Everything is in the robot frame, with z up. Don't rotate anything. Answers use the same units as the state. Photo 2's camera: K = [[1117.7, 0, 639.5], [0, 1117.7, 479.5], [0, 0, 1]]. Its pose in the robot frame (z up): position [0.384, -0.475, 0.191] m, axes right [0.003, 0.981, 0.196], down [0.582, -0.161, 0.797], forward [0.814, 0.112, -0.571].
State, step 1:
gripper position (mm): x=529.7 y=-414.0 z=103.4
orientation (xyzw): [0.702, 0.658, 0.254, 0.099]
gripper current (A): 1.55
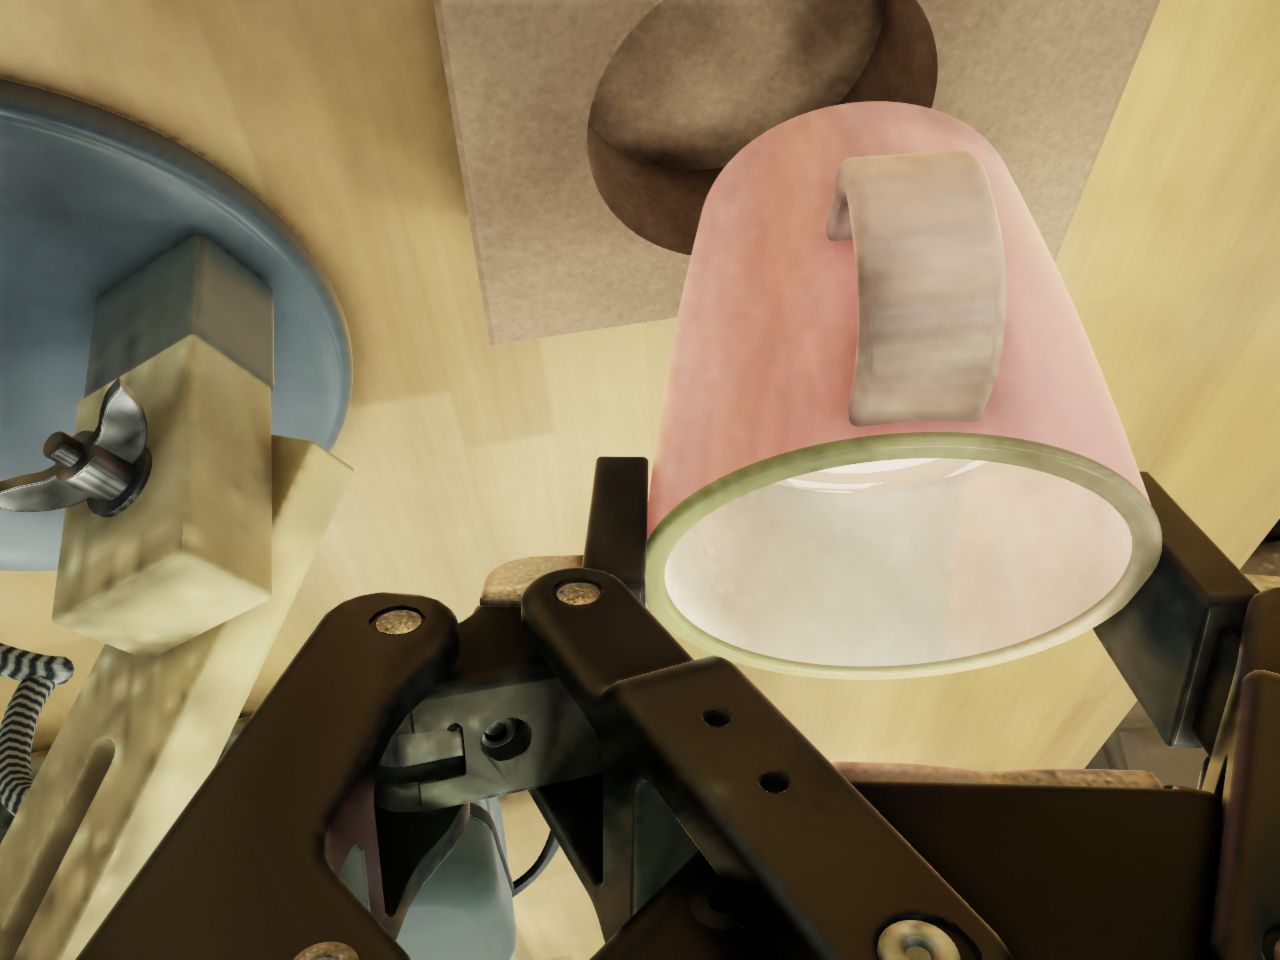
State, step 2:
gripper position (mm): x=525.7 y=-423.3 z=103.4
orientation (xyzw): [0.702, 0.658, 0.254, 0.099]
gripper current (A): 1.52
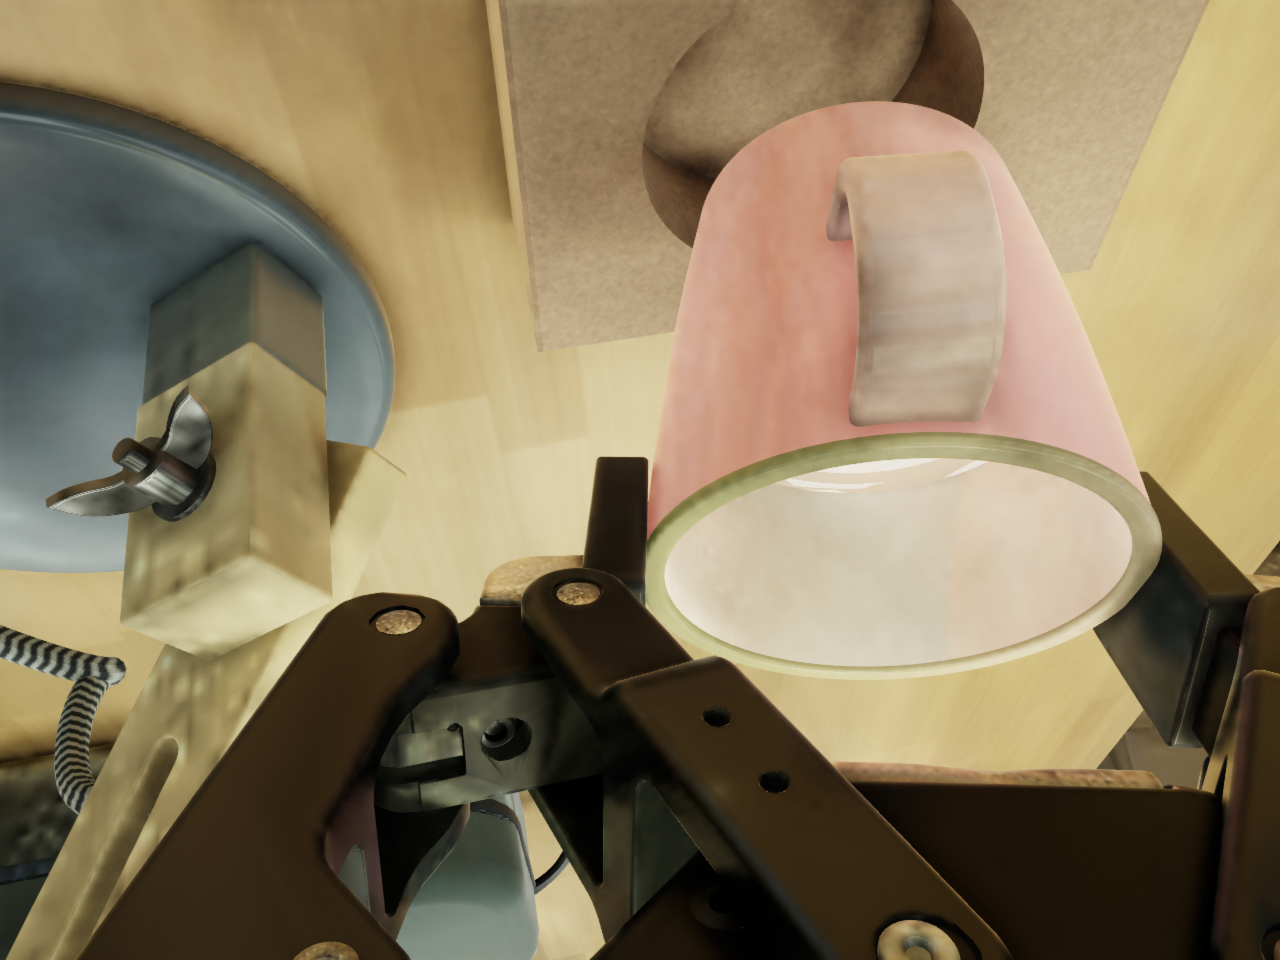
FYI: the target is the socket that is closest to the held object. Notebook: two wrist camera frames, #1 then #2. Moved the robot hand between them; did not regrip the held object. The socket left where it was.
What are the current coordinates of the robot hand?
x=525.7 y=-423.3 z=103.4

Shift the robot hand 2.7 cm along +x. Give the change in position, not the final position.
x=27.0 y=0.0 z=0.0

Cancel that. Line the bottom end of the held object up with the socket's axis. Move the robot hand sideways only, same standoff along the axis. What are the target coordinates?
x=525.2 y=-423.7 z=103.4

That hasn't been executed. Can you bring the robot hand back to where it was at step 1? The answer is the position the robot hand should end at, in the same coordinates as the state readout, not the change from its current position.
x=529.7 y=-414.0 z=103.4
